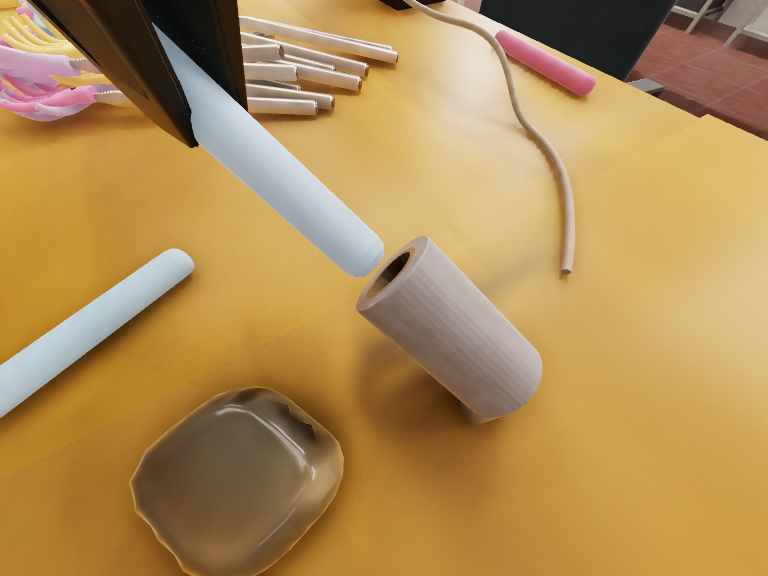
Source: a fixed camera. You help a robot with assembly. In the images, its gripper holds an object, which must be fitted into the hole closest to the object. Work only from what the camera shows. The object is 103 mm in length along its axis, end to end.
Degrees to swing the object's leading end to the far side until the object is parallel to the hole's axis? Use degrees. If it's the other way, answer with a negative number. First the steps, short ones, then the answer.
If it were straight, the object would be seen about 79° from end-on
It's seen about 82° from end-on
Its rear end leans 82 - 79 = 3° to the far side, so its leading end points to the near side
Final answer: 3
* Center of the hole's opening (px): (390, 272)
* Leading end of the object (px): (375, 267)
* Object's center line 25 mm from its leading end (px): (304, 202)
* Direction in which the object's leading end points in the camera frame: [0.73, 0.65, 0.22]
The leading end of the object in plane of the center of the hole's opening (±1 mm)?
No
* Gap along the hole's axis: 4.4 mm
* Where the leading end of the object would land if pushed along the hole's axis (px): (386, 277)
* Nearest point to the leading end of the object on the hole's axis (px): (379, 261)
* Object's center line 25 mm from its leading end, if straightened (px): (304, 200)
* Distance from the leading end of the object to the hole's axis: 2.5 mm
